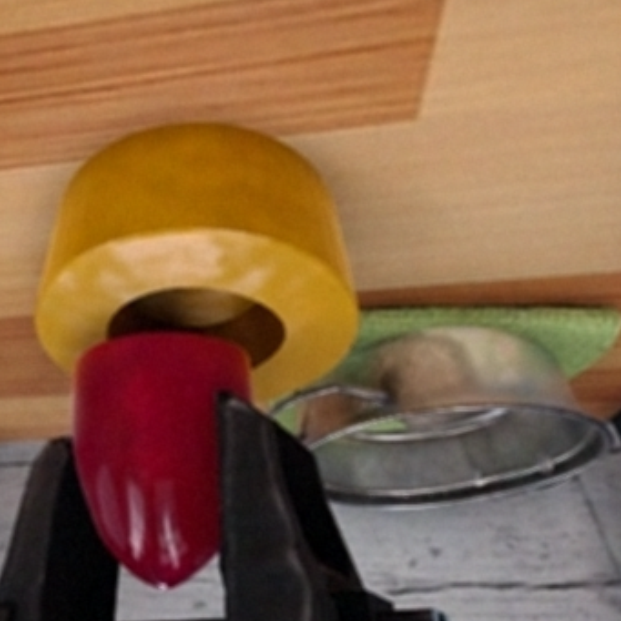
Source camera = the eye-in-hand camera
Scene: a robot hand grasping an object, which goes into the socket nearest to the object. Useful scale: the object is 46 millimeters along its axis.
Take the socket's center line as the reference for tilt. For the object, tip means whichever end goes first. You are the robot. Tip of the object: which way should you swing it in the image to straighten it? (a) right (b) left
a

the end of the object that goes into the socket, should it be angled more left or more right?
right

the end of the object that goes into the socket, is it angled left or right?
left

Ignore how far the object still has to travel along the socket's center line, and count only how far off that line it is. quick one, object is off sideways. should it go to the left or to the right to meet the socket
to the right

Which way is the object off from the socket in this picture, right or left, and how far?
Left, 7.9 mm

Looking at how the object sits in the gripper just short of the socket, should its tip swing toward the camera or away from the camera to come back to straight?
Its tip should swing 7° away from the camera.

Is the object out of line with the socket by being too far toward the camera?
No

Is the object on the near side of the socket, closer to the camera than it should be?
No
